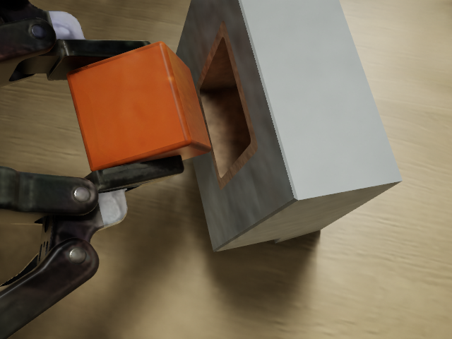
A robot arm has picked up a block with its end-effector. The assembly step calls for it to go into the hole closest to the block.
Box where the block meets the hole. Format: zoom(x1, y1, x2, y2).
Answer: zoom(60, 0, 330, 270)
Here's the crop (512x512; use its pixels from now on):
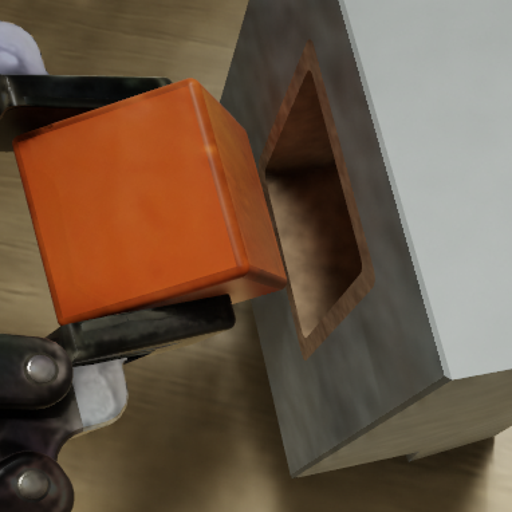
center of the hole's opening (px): (306, 213)
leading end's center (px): (248, 191)
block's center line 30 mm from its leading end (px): (116, 232)
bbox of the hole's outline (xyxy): [263, 65, 364, 340]
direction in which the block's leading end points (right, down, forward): [0.95, -0.27, -0.15]
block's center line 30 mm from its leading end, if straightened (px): (101, 205)
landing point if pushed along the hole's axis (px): (299, 186)
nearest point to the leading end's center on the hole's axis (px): (255, 219)
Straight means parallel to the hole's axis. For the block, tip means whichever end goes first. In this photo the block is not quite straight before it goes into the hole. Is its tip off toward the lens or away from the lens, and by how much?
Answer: Toward the lens, 26°
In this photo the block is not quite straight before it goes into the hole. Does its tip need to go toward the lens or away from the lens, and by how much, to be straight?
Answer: Away from the lens, 26°
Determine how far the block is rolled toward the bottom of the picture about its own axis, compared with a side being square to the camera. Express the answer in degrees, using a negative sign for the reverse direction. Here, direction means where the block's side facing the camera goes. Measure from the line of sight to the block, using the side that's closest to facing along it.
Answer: -14
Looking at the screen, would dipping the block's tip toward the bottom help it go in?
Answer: Yes
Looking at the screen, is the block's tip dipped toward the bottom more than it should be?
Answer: No
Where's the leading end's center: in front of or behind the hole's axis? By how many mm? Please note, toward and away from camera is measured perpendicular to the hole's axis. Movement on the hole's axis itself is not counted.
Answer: behind, 3 mm
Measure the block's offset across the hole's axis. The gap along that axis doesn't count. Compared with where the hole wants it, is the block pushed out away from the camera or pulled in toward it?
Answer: Pushed out
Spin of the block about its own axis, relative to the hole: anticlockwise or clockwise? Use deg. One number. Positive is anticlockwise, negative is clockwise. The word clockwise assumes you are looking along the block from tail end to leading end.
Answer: -11
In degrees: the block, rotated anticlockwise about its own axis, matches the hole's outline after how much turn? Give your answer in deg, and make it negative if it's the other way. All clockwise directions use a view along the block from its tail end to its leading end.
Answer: 11
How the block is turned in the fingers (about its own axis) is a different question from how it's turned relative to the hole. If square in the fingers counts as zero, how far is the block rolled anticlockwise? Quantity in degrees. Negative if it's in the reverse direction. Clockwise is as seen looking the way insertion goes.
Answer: -1
